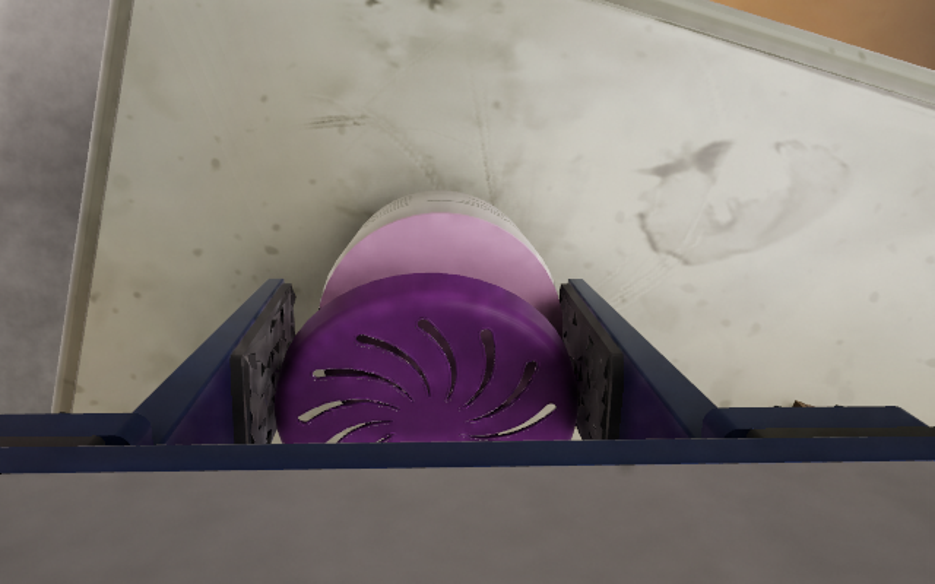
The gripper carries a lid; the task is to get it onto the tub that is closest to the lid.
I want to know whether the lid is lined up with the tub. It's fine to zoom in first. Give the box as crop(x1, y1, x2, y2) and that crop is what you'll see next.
crop(100, 34, 650, 584)
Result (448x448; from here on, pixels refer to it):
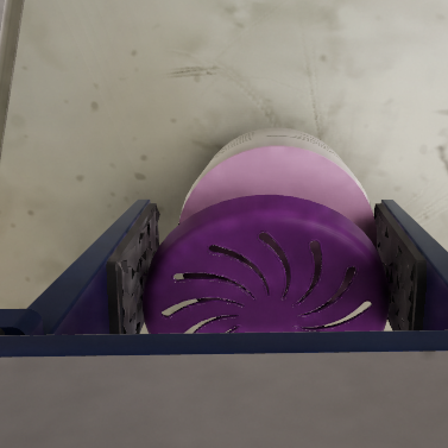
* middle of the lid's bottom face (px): (267, 296)
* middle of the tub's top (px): (277, 246)
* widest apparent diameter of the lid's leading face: 240 px
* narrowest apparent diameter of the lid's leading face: 184 px
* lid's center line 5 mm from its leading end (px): (267, 309)
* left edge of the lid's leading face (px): (146, 298)
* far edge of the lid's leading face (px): (267, 379)
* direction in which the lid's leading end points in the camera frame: [-0.05, -0.54, 0.84]
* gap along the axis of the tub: 15 mm
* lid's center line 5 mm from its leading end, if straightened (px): (267, 304)
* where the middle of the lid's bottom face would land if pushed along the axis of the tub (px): (268, 275)

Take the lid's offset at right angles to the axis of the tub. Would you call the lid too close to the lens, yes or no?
No

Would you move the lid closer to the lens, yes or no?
Yes

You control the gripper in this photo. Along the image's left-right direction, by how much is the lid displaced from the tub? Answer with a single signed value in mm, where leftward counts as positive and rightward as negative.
+3 mm

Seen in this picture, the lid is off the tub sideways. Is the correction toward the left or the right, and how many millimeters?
Toward the right, 3 mm

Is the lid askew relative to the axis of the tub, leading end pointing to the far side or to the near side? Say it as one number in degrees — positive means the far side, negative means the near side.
-17.5

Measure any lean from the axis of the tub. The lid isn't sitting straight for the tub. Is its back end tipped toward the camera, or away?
Away
